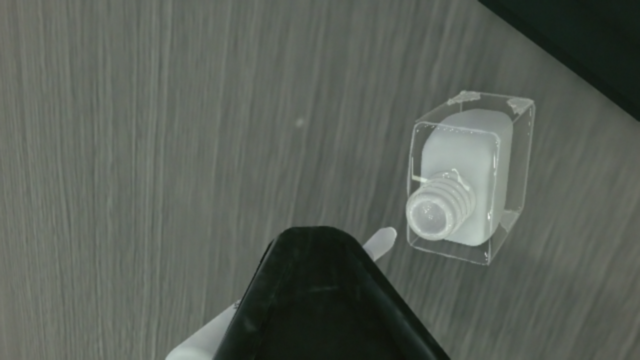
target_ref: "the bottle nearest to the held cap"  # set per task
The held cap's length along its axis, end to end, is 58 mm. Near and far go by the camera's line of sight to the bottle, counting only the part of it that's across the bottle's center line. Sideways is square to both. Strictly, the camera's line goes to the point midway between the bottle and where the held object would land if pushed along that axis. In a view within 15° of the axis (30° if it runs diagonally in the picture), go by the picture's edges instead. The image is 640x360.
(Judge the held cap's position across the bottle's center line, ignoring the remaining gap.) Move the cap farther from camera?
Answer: No
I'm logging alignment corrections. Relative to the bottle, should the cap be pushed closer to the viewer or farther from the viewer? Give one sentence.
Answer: It should be pushed closer to the viewer.
